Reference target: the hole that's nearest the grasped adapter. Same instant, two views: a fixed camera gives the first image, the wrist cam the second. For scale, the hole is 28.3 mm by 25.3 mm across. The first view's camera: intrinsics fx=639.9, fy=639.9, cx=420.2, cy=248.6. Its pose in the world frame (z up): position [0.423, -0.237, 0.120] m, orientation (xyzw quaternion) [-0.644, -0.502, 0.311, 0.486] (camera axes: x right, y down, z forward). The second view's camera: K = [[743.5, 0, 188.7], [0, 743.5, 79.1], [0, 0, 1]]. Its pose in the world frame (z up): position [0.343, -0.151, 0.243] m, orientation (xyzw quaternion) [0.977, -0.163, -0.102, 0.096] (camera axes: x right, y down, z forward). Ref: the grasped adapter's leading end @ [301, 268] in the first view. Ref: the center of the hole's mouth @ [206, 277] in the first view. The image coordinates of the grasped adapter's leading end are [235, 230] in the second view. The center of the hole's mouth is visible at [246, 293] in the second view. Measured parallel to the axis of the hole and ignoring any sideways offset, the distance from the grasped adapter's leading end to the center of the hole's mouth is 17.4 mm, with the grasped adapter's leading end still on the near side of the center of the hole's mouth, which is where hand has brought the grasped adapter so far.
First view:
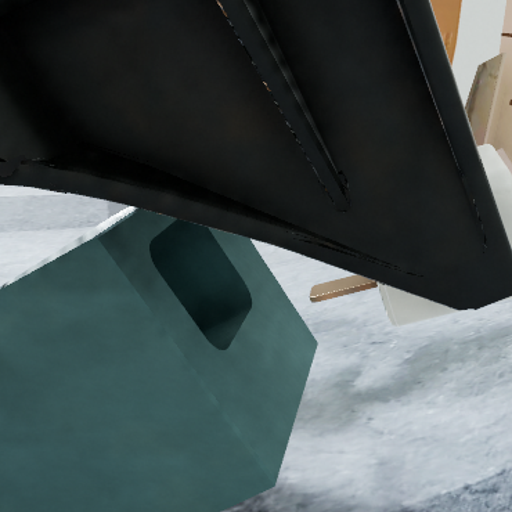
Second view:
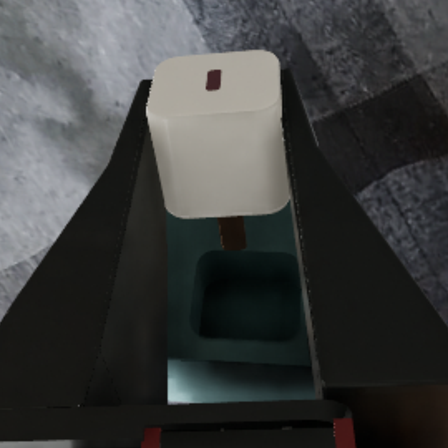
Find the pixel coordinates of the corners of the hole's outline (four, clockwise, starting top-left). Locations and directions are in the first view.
[141, 248], [193, 205], [256, 299], [221, 359]

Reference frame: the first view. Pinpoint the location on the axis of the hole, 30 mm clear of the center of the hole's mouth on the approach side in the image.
[333, 210]

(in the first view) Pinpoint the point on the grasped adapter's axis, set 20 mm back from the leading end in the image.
[395, 244]

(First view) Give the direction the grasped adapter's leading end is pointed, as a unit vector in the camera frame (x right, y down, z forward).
[-0.97, 0.24, 0.04]

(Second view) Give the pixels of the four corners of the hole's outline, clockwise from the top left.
[198, 249], [301, 252], [300, 343], [187, 336]

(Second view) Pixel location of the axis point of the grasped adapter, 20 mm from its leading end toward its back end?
[226, 168]

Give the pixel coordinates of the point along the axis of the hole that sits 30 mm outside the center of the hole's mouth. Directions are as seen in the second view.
[235, 230]

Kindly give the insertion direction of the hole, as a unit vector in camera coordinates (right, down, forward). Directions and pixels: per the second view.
[0.14, 0.70, 0.70]

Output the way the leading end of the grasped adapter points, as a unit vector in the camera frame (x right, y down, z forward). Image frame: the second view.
[0.14, 0.85, 0.51]

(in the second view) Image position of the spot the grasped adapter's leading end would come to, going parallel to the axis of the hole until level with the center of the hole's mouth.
[241, 266]

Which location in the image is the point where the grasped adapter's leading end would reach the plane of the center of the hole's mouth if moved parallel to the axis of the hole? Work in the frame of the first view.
[230, 304]

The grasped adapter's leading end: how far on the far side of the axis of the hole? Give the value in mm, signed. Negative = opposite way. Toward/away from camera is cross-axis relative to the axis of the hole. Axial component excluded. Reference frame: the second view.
+8.1

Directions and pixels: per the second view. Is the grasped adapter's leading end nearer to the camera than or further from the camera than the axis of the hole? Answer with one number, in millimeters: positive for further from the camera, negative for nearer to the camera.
+8.1

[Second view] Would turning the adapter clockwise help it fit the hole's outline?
Yes.

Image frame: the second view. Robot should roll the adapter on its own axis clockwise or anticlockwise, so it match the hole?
clockwise

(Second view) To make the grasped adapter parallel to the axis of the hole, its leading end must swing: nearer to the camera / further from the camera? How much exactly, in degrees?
14° further

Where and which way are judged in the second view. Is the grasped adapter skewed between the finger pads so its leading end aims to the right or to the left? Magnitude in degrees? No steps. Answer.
0°

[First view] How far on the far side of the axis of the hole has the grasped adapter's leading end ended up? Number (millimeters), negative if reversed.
+3.4

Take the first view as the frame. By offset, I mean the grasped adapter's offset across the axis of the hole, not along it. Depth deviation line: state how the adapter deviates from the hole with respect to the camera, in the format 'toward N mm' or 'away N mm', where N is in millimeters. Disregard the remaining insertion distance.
away 3.4 mm

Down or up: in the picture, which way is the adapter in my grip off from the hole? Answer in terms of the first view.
down
